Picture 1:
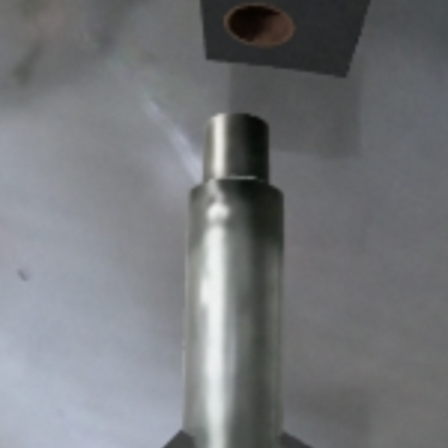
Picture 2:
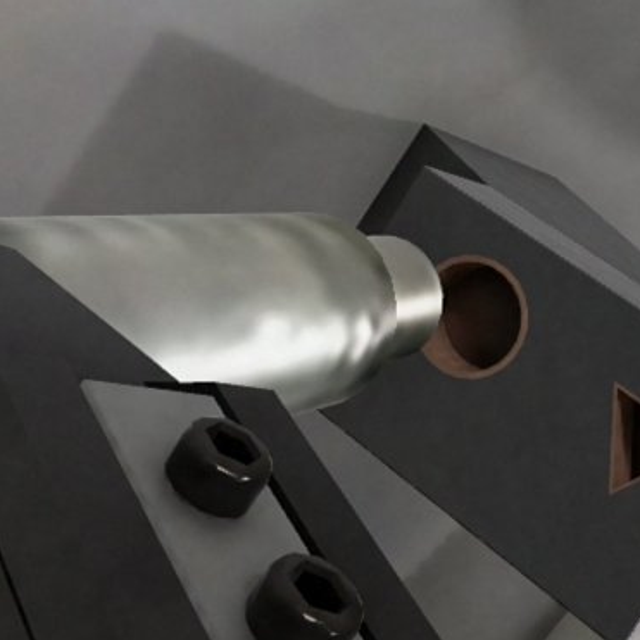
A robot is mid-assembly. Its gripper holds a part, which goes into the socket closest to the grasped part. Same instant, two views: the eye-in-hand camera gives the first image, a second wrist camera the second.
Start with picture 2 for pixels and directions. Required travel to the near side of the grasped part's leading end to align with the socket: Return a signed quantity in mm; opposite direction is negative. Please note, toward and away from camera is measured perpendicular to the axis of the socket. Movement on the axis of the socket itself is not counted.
-1.1

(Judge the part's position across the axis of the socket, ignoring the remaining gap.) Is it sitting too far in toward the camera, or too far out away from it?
Too far in toward the camera

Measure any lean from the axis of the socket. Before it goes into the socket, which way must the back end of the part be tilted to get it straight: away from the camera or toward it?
The back end must be tilted 4° toward the camera.

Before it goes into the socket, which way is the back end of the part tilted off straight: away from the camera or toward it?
The back end is tilted 4° away from the camera.
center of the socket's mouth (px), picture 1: (258, 25)
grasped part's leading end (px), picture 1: (236, 128)
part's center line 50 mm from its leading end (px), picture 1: (234, 323)
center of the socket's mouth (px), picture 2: (469, 316)
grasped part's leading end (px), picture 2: (385, 298)
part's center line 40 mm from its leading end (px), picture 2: (205, 324)
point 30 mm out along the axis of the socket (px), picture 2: (393, 313)
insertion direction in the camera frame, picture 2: [0.39, 0.13, 0.91]
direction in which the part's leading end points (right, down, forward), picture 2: [0.45, 0.03, 0.89]
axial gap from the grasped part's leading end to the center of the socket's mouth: 35.4 mm
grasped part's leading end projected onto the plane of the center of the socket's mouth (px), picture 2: (476, 304)
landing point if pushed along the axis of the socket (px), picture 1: (250, 24)
